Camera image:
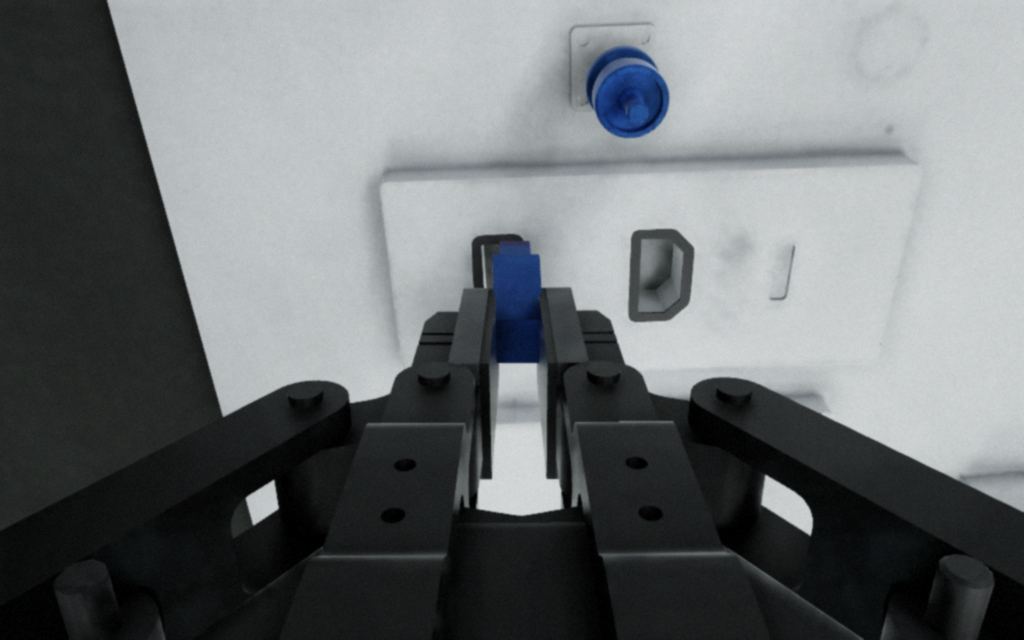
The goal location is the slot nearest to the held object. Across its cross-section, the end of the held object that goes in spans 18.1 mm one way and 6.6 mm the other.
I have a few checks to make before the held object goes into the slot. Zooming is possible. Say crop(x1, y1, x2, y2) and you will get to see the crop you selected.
crop(370, 120, 610, 360)
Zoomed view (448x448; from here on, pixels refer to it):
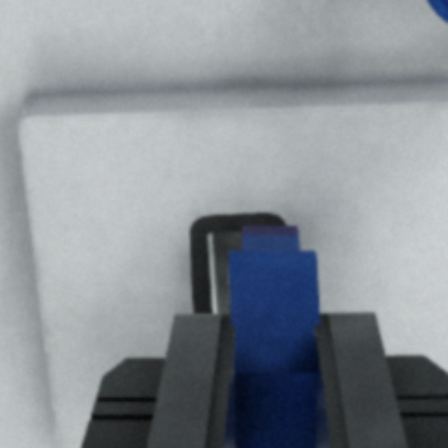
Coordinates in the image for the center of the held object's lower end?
[269, 294]
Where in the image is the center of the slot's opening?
[242, 304]
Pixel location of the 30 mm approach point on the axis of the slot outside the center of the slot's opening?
[240, 434]
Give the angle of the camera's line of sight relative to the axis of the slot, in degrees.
27
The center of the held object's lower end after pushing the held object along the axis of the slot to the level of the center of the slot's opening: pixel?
[269, 274]
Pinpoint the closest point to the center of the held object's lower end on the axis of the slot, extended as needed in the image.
[241, 325]
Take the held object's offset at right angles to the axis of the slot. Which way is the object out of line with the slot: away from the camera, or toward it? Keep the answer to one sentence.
It is out of line toward the camera.
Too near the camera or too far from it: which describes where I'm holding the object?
Too near the camera.
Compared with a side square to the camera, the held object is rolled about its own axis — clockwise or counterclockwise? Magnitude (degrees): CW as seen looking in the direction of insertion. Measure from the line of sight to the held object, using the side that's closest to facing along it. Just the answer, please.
3 degrees clockwise
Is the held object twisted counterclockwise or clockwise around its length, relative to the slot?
Clockwise
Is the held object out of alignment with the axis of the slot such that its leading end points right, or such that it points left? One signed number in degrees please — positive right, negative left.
-1
